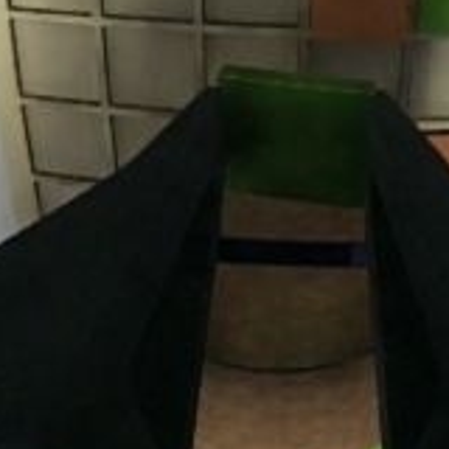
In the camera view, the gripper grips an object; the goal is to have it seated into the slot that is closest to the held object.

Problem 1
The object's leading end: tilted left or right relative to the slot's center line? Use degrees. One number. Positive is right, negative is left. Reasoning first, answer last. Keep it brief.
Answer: Leading end at (294, 194)
20 mm back along its center line: (298, 109)
If it were straight, that would be at (296, 102)
The difference has a component of 1.3 px right
At about 5.94 px/mm, that's 1.3 / 5.94 = 0.2 mm
Its tail end leans asin(0.2 / 20) = 1° that way, so its leading end points left
So: -1
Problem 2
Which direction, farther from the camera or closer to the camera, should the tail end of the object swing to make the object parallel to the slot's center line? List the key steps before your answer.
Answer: If it were straight, the object would be seen about 53° from end-on
It's seen about 46° from end-on
Its tail end leans 53 - 46 = 7° closer to the camera, so its leading end points farther from the camera
So: farther
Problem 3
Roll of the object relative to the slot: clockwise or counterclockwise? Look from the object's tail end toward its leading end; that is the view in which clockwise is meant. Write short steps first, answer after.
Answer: Across its leading end, its midline runs from (225, 184) to (365, 203)
Matched to the slot, that would run from (223, 190) to (365, 197)
So it's rolled about 7° clockwise
So: clockwise
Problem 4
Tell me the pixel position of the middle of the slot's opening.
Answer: (278, 252)
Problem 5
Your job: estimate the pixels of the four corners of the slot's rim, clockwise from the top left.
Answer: (205, 237), (353, 243), (354, 265), (200, 259)
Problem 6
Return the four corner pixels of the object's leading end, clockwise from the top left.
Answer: (227, 178), (366, 196), (364, 210), (222, 191)
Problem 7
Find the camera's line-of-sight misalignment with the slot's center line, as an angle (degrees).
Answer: 48
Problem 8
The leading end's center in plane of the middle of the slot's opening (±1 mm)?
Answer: no
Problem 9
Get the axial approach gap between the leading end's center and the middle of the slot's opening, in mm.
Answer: 14.5
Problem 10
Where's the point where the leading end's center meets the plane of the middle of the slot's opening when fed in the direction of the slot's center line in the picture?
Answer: (293, 251)
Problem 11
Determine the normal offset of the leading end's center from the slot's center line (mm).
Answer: 2.9
